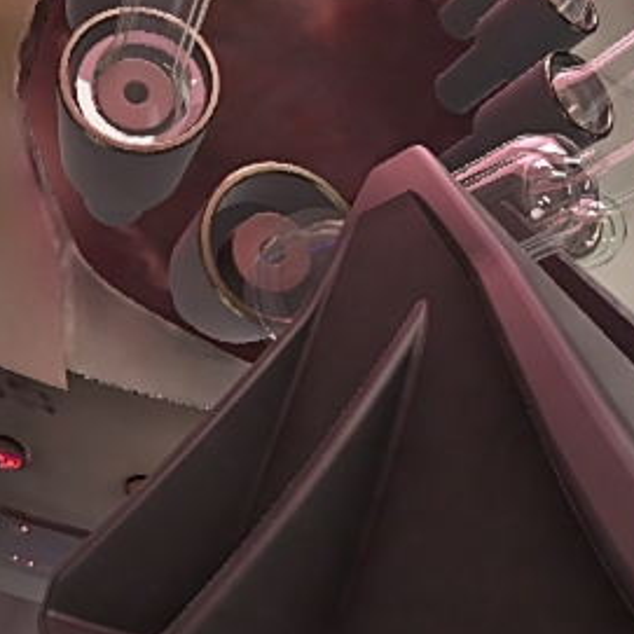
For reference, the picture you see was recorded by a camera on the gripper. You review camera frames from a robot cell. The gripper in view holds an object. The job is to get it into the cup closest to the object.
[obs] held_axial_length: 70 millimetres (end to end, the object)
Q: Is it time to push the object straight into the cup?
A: No. Tilt the object's rear end 9 degrees closer to the camera, pivoting on its leading end. Shift the object 12.0 mm up in the image and 5.7 mm farther from the camera. Then slide it straight in.
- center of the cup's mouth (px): (286, 243)
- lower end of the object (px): (299, 299)
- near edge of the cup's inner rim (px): (219, 275)
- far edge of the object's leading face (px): (340, 275)
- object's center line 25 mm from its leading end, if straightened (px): (354, 278)
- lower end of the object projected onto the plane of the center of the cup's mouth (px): (292, 302)
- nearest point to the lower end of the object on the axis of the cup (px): (292, 238)
